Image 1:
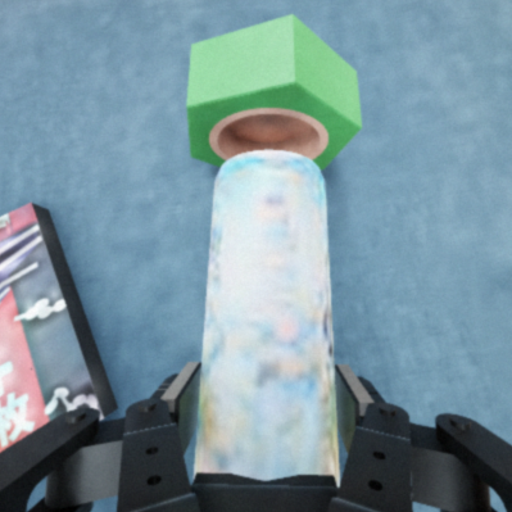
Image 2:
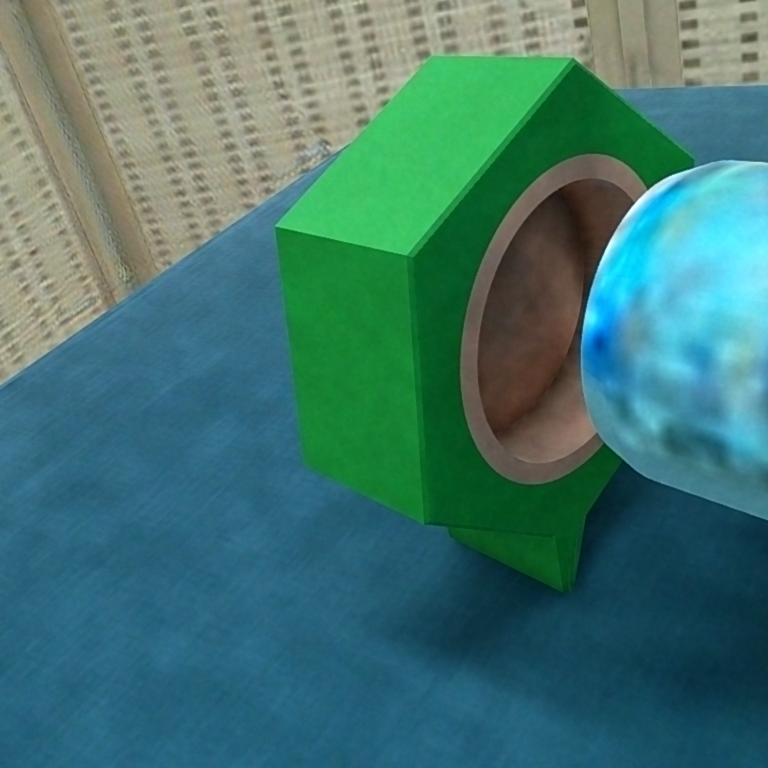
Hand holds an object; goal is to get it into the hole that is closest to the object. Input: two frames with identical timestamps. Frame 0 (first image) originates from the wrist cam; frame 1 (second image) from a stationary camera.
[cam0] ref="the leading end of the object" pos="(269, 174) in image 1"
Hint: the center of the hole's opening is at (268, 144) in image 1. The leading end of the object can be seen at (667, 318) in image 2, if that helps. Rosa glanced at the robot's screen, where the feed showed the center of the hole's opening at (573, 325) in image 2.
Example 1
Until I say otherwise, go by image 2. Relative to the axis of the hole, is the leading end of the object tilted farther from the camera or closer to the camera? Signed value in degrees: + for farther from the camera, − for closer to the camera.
2
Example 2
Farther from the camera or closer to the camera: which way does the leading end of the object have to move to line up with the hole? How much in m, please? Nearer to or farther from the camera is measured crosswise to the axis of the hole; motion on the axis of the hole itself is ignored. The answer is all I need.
0.003 m farther
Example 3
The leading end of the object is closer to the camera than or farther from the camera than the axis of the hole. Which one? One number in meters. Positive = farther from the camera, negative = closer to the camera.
-0.003
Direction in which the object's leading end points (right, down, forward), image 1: [0.01, -0.96, 0.30]
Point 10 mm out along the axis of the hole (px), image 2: (617, 336)
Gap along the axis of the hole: 0.021 m
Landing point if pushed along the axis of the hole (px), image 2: (571, 297)
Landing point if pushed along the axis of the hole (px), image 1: (269, 139)
